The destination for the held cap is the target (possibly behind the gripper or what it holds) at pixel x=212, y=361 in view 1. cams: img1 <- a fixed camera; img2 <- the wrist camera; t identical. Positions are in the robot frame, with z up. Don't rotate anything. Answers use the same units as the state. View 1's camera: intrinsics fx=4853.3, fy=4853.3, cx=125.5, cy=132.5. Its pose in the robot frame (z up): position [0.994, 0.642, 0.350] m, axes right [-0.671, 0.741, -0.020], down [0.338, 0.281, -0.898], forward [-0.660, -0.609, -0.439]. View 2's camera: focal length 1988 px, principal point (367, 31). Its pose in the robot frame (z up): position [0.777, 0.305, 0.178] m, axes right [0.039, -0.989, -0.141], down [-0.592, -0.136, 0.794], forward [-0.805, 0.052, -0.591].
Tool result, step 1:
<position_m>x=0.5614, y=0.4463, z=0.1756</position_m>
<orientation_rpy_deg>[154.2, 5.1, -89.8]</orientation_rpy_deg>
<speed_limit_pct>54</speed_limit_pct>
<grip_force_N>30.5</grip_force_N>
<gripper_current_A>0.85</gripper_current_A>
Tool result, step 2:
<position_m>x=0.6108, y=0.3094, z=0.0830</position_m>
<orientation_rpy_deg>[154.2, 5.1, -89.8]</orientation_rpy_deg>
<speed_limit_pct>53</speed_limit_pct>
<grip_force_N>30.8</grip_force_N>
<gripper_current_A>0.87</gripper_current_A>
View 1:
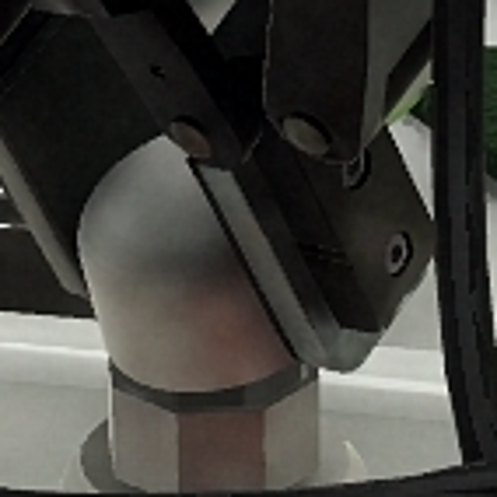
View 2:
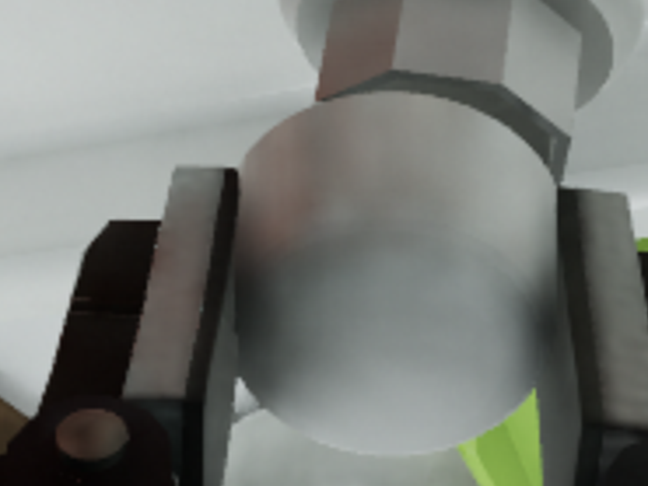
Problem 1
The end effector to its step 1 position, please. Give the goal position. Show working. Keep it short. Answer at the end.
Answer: Now at x=0.6108, y=0.3094, z=0.0830
Move by x=-0.0494, y=0.1369, z=0.0926
x: 0.6108 - 0.0494 = 0.5614
y: 0.3094 + 0.1369 = 0.4463
z: 0.0830 + 0.0926 = 0.1756
Answer: x=0.5614, y=0.4463, z=0.1756
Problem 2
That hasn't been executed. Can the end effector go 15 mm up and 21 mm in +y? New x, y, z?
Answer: x=0.6108, y=0.3304, z=0.0980
